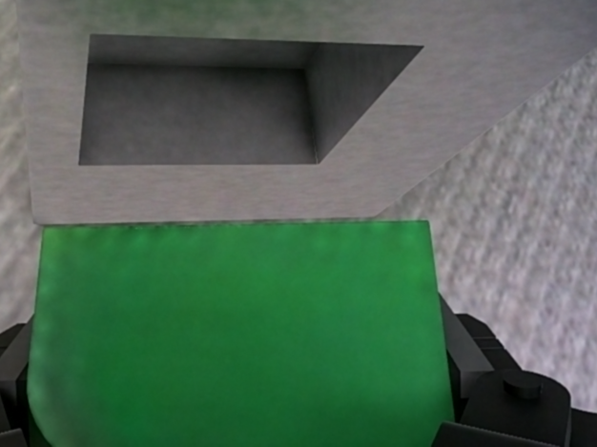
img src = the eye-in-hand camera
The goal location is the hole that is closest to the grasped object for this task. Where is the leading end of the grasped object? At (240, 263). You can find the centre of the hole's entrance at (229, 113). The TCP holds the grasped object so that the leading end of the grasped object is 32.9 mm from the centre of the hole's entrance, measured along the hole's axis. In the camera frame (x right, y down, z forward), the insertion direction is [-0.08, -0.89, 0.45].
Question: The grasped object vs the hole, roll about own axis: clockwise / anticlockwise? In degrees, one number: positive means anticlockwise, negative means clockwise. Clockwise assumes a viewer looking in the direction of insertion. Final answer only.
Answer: 15
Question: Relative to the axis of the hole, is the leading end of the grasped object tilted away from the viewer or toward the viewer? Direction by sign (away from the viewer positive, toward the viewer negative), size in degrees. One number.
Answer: -1
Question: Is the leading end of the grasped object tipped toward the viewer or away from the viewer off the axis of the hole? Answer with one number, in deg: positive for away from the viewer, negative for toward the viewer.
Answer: -1
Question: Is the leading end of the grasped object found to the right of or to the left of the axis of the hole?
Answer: Left
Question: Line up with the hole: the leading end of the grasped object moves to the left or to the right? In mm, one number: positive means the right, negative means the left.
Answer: 0.6
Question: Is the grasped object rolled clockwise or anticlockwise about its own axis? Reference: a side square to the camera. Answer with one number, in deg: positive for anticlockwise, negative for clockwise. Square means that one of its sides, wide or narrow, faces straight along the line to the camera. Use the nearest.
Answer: 2
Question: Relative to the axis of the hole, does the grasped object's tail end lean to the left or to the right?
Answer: Left
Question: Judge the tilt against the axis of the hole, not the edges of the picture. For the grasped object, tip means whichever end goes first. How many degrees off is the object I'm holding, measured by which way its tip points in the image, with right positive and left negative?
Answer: 4°
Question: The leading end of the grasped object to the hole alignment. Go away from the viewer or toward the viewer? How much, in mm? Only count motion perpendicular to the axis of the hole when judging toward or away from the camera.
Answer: Toward, 0.4 mm
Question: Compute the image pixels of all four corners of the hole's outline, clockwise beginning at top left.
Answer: (89, 33), (425, 45), (318, 164), (78, 165)
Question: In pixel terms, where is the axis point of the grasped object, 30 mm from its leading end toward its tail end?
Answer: (242, 429)
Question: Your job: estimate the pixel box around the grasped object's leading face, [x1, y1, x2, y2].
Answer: [42, 219, 429, 293]
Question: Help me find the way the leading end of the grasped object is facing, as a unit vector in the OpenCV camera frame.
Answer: [-0.01, -0.90, 0.43]
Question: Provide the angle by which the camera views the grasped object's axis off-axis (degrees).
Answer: 78°
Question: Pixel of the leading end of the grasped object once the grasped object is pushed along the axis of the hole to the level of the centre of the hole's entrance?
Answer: (226, 114)
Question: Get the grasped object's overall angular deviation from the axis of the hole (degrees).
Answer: 4°
